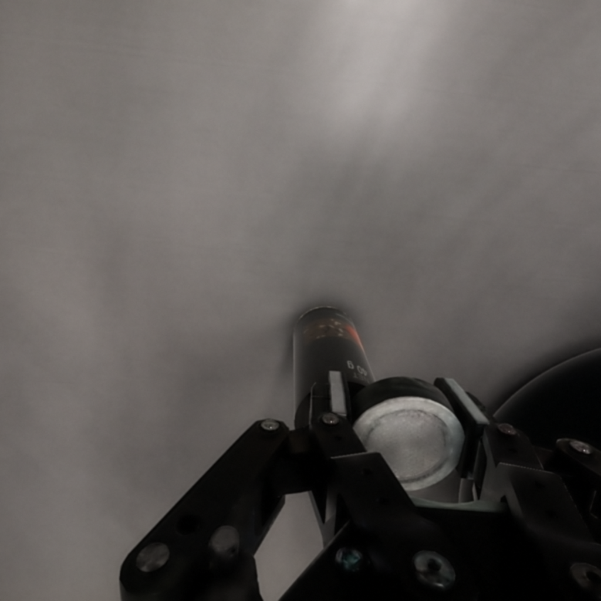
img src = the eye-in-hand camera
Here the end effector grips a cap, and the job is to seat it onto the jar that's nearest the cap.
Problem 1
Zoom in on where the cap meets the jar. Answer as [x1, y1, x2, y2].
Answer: [220, 190, 560, 530]
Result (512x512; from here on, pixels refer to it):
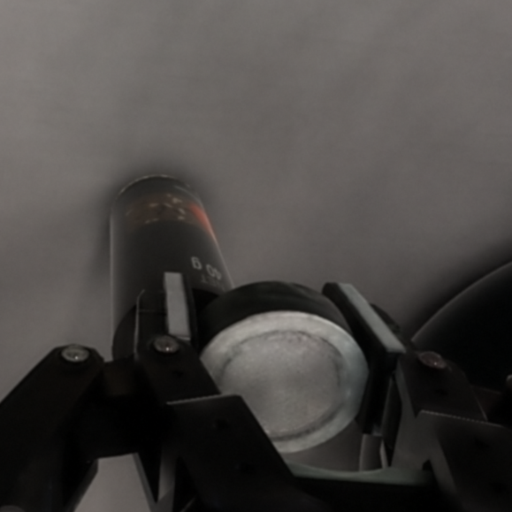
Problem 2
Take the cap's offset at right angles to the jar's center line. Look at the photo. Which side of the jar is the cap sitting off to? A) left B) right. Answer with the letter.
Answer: B
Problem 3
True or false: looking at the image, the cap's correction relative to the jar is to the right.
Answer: False
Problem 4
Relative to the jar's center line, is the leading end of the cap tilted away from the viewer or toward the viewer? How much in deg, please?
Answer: 1° toward
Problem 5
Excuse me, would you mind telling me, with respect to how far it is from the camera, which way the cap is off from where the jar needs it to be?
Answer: Too near the camera
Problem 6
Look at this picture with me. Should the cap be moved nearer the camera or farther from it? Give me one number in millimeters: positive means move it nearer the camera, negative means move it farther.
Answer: -7.5 mm
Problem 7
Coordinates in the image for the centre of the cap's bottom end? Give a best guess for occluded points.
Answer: [266, 350]
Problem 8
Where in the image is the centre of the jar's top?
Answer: [182, 349]
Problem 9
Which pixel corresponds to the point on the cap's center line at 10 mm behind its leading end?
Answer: [275, 379]
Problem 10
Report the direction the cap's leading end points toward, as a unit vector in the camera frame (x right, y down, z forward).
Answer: [0.02, -0.37, 0.93]
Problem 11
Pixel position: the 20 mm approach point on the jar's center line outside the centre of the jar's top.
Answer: [191, 399]
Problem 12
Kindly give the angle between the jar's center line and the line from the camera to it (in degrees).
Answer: 38
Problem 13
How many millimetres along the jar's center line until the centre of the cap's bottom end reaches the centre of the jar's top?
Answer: 18.5 mm
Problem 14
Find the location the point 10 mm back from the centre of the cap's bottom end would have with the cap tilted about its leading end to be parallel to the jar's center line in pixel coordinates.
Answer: [277, 378]
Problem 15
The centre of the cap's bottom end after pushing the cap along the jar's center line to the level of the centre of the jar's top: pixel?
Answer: [249, 308]
